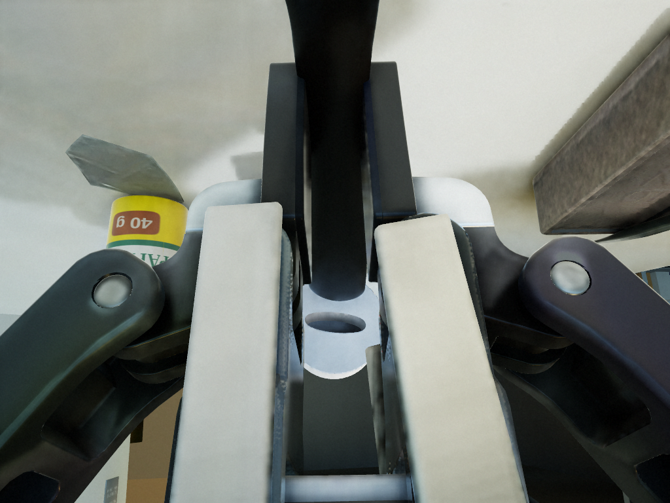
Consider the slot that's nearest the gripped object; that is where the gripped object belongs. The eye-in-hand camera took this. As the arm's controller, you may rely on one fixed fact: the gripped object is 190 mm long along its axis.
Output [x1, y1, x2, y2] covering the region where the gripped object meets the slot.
[240, 170, 430, 360]
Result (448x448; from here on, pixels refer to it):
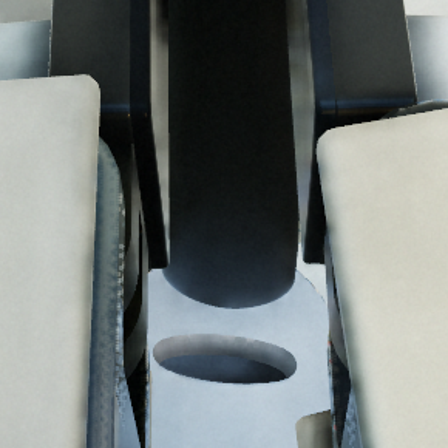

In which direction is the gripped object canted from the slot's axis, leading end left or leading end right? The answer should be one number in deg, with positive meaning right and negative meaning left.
1

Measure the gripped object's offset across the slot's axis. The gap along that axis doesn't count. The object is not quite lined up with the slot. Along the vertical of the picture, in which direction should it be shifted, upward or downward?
Downward

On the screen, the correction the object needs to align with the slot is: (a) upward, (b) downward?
(b) downward

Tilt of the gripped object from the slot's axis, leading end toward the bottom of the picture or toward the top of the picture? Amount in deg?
11° down

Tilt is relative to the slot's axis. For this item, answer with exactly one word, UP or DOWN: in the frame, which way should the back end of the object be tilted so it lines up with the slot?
DOWN
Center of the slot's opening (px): x=224, y=358
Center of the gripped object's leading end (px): x=227, y=302
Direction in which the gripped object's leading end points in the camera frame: [-0.01, 0.47, 0.88]

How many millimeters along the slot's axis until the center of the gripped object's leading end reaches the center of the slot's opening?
Unclear when looking along the axis: probably 5 to 26 mm. A side view would settle it.
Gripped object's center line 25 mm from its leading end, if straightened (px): x=231, y=262
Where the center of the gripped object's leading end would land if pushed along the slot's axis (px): x=225, y=318
